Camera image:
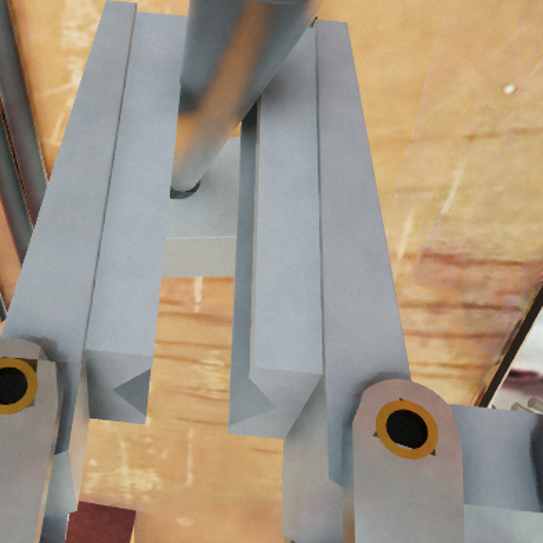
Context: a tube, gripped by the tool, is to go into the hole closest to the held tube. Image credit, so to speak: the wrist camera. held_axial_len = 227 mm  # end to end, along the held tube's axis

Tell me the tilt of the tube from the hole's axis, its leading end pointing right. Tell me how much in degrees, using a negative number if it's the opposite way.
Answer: -3

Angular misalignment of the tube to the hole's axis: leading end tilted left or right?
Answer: left

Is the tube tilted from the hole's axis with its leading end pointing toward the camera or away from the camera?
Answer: away

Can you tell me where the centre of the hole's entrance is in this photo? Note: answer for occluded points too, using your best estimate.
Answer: [178, 180]

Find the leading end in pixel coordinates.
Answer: [182, 177]

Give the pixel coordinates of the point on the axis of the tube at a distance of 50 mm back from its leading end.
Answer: [187, 165]

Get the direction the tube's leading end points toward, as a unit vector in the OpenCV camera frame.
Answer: [0.04, -0.07, 1.00]

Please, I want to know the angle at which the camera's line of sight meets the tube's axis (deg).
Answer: 5°

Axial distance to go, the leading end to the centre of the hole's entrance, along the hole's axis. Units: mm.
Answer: 2.2 mm

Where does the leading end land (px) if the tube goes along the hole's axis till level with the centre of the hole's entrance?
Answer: [183, 180]

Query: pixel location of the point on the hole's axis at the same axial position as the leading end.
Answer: [177, 177]

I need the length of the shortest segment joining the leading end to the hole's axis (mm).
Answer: 1.8 mm
